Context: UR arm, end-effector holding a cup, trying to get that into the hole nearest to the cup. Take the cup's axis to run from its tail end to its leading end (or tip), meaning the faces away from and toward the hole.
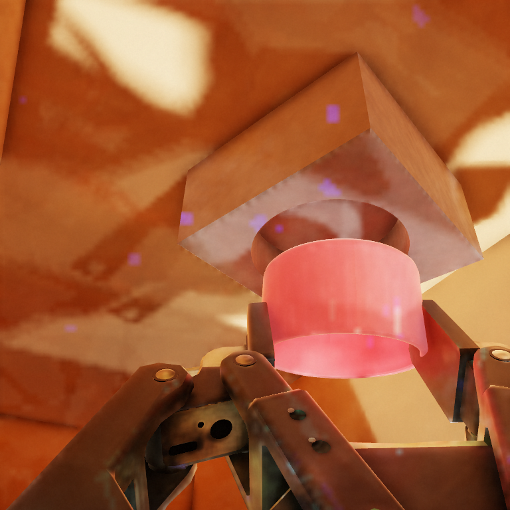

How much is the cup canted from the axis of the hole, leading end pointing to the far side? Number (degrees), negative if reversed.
-10
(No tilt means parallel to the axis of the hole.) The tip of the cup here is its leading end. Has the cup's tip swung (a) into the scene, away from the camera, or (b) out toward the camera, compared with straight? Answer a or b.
b
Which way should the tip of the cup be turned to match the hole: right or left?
Left
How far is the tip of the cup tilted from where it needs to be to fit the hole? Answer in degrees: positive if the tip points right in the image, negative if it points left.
+3°
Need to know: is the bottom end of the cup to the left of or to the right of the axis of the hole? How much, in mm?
Right, 3.0 mm
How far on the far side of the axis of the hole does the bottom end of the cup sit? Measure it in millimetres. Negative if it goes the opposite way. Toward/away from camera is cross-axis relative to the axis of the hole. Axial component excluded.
2.1
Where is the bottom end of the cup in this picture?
[339, 271]
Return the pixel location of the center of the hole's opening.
[329, 253]
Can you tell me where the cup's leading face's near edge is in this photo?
[335, 235]
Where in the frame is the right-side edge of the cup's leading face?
[414, 268]
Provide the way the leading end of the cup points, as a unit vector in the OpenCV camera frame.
[0.05, -0.89, 0.46]
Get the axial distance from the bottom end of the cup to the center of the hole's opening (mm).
6.6 mm
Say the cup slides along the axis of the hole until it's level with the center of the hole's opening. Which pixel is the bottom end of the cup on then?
[337, 256]
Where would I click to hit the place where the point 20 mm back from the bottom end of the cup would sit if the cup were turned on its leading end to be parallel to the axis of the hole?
[343, 321]
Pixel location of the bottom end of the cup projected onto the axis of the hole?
[330, 268]
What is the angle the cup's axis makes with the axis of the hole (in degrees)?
10 deg
